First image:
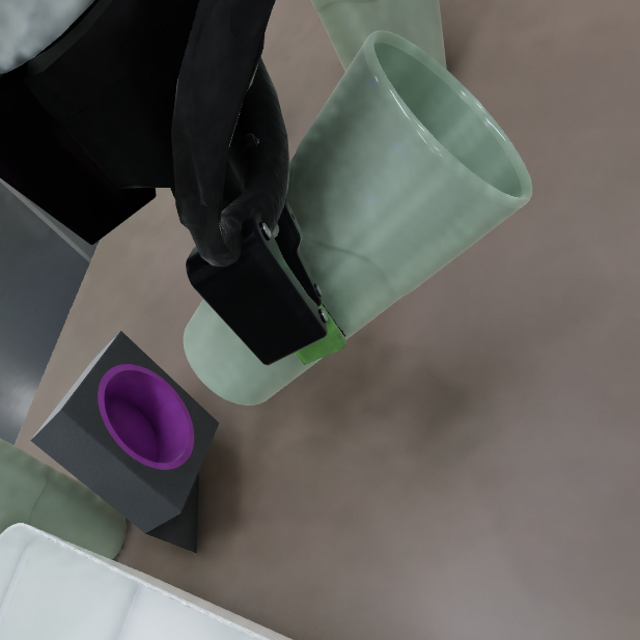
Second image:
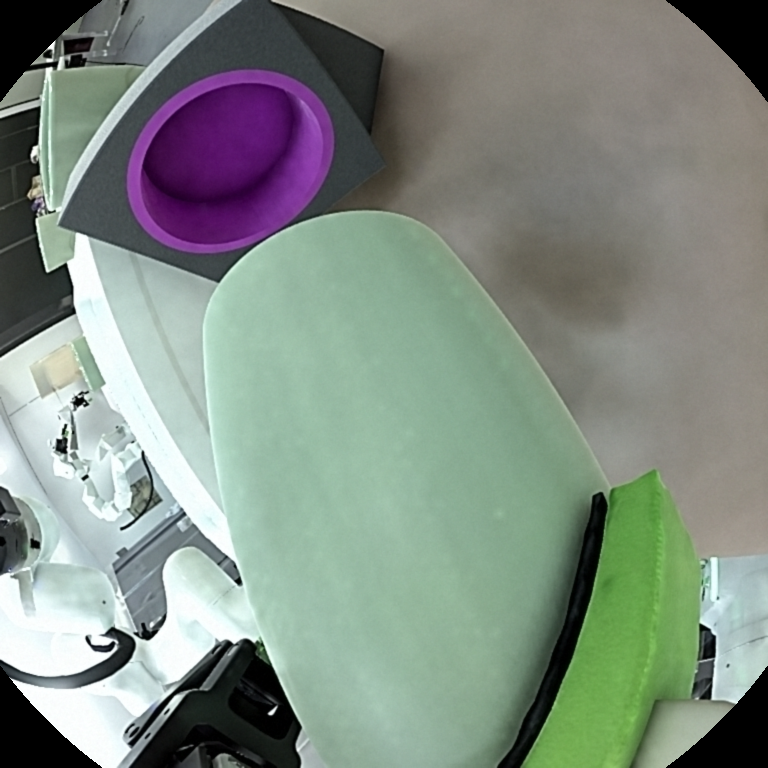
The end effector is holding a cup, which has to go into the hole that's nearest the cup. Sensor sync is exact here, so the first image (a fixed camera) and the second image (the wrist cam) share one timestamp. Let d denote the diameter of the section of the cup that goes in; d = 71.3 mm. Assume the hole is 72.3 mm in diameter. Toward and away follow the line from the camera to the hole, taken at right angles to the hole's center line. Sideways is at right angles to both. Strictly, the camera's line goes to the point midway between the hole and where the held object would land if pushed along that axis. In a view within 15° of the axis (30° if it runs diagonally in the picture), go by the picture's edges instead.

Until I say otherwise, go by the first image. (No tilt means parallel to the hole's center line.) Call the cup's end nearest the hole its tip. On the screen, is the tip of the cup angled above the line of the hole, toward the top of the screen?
No
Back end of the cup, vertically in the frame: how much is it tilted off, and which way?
7°, up
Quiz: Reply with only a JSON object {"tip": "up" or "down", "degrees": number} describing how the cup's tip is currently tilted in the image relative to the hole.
{"tip": "down", "degrees": 7}
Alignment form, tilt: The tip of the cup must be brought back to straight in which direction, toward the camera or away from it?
The tip must be brought back 7° toward the camera.
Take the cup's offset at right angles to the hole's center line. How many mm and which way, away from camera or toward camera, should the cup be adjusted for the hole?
4.6 mm toward the camera.
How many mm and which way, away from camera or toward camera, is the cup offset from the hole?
4.6 mm away from the camera.
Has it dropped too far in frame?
Yes
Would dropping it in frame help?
No
